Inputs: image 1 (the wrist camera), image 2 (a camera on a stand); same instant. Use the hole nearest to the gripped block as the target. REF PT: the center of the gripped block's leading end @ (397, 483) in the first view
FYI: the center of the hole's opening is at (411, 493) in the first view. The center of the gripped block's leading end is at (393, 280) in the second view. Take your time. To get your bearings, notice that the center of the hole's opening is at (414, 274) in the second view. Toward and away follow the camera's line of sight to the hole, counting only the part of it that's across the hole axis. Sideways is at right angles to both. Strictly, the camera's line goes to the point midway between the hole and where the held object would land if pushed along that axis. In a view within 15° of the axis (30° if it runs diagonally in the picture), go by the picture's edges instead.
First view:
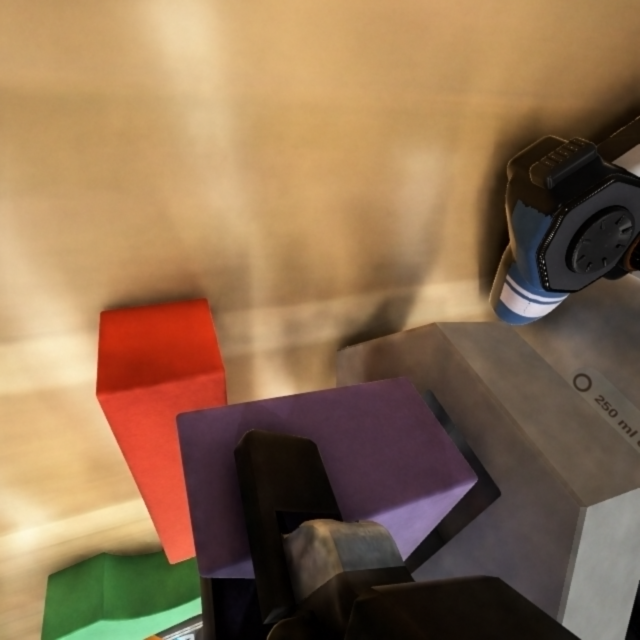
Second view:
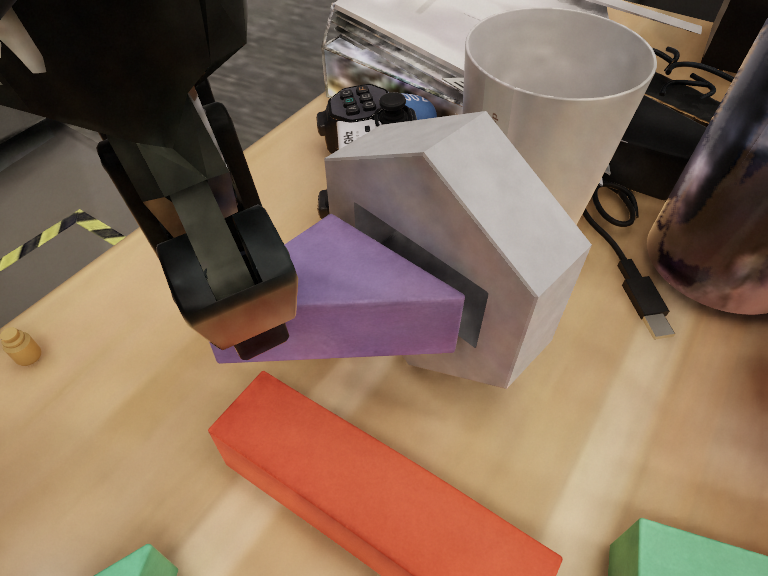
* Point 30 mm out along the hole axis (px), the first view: (341, 512)
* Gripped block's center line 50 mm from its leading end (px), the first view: (264, 524)
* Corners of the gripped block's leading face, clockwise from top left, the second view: (330, 211), (467, 294), (456, 350), (335, 269)
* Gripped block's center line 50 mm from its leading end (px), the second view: (312, 350)
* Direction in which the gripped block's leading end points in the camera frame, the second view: [0.65, -0.56, 0.51]
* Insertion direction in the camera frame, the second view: [0.70, -0.55, 0.46]
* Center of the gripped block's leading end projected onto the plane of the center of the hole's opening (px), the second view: (404, 271)
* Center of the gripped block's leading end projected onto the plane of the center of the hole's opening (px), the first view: (414, 479)
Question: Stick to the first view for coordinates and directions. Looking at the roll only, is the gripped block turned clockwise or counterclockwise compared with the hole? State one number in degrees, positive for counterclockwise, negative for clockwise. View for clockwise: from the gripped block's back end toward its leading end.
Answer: 1
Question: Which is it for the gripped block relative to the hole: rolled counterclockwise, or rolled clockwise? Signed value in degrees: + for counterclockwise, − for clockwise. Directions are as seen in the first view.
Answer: 1
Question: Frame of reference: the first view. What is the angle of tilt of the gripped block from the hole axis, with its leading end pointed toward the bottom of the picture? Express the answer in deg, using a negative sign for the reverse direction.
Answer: -3
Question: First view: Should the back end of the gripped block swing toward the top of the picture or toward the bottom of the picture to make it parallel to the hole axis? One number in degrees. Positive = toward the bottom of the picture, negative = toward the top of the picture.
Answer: -3
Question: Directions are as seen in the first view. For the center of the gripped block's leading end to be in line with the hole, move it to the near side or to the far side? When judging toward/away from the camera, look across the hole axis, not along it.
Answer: Far side
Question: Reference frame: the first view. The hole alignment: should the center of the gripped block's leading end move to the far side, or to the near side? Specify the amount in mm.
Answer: Far side, 4.5 mm
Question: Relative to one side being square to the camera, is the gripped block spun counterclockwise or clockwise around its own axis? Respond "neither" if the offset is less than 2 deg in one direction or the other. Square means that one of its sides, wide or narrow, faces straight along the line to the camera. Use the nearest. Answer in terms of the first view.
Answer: Counterclockwise
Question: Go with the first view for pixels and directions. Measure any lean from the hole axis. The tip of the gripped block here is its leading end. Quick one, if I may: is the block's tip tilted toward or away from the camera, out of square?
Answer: Toward
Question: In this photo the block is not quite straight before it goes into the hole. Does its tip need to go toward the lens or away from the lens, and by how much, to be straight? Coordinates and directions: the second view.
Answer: Toward the lens, 3°
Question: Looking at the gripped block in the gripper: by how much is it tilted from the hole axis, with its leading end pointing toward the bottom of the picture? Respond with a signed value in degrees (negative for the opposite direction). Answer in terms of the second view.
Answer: -2
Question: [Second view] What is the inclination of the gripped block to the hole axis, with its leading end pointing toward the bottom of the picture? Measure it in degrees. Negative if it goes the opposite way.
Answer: -2
